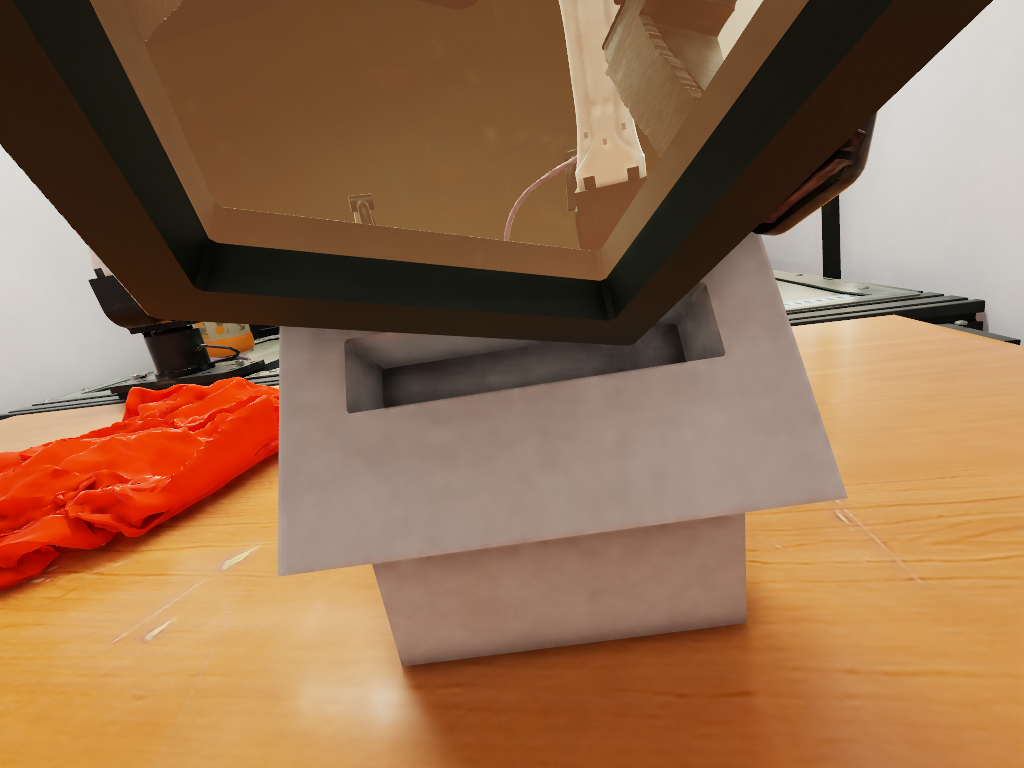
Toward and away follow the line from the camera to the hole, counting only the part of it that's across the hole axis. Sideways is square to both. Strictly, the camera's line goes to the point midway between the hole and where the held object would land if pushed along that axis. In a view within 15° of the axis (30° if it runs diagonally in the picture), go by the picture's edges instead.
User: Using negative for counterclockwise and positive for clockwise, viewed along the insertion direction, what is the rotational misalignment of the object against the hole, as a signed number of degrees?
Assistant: +4°
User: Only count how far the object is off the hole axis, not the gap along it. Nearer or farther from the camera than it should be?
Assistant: farther
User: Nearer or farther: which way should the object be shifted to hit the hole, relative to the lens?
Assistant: Nearer
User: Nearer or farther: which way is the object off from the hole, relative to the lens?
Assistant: Farther
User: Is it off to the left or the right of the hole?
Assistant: left
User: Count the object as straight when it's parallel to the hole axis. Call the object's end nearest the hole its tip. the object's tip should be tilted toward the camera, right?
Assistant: no
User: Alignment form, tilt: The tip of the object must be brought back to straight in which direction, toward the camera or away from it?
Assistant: The tip must be brought back 2° away from the camera.
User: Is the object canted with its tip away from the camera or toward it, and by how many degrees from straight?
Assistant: Tip toward the camera, 2°
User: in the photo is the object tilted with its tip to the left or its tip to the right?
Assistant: left
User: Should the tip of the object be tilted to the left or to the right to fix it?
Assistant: The tip should be tilted to the right.
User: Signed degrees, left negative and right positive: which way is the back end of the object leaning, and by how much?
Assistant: +22°
